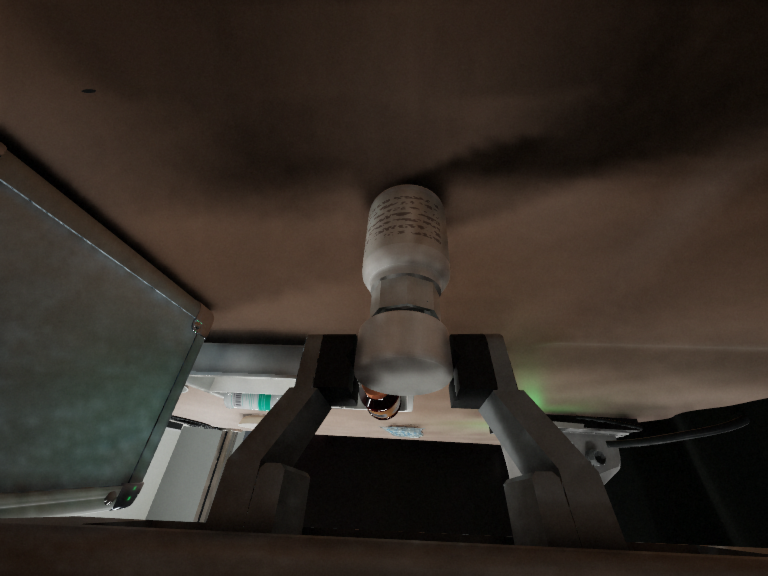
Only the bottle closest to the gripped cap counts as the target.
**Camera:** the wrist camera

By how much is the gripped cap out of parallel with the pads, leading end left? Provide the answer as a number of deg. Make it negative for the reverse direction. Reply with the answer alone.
-1

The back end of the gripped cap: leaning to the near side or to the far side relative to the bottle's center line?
Near side

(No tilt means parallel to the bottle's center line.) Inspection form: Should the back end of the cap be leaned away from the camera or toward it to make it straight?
The back end should be leaned 9° away from the camera.
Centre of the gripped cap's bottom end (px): (403, 336)
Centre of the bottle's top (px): (405, 321)
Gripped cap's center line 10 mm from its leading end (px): (402, 364)
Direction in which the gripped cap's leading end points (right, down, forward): [0.05, -0.74, 0.67]
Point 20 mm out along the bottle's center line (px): (404, 381)
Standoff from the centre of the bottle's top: 6 mm
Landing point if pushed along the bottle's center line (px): (403, 321)
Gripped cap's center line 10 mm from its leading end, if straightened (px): (402, 366)
